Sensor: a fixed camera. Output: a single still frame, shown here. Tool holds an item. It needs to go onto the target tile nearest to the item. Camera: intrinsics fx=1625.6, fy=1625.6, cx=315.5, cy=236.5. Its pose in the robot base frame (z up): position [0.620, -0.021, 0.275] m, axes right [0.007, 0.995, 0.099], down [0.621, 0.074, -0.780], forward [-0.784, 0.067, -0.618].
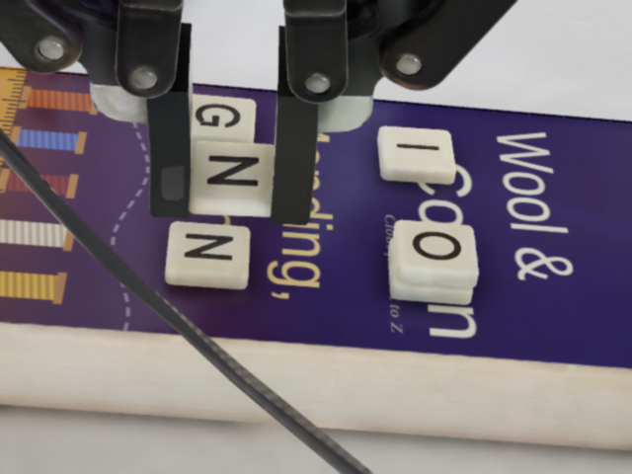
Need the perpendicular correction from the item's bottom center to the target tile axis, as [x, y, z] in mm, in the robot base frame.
[-5.4, -4.3, 0.0]
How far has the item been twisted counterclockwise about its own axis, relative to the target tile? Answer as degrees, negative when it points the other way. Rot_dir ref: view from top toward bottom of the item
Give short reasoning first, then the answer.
Across its bottom, its midline runs from (189,183) to (275,186)
Matched to the target tile, that would run from (189,182) to (275,186)
So it's rolled about 0°
So: 0
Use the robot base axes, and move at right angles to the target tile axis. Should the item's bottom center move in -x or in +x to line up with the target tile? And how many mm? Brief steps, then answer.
Move right ≈ -4.3 mm, along [0.01, 1.00, 0.00]
Move away from the camera ≈ 5.3 mm, along [-1.00, 0.01, 0.00]
x: -4.3 × 0.01 + 5.3 × -1.0 = -5.3 mm
So: -x, 5.3 mm
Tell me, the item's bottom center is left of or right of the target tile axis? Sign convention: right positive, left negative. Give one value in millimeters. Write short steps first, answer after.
Bottom at (232,184), target tile at (208,247)
Gap along the axis ≈ 22.7 mm
Pushed straight on, it lands at (226,263)
Its miss has a component of 18.5 px right
Scale that way ≈ 4.28 px/mm
Offset = 18.5 / 4.28 = 4.3 mm
So: 4.3
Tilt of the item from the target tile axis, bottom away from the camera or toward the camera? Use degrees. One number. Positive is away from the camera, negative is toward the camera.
10
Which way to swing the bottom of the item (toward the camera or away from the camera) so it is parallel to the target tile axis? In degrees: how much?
toward, 10°
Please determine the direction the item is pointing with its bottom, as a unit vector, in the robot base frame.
[-0.17, 0.04, -0.99]
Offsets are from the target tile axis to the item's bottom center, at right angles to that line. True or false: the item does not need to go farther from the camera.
False
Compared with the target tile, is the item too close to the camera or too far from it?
Too close
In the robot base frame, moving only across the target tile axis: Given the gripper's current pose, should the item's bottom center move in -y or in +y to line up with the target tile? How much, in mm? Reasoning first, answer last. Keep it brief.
Move right ≈ -4.3 mm, along [0.01, 1.00, 0.00]
Move away from the camera ≈ 5.3 mm, along [-1.00, 0.01, 0.00]
y: -4.3 × 1.0 + 5.3 × 0.01 = -4.2 mm
So: -y, 4.2 mm
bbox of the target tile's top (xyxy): [164, 218, 250, 276]
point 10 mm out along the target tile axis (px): (211,213)
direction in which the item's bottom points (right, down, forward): [-0.06, 0.67, 0.74]
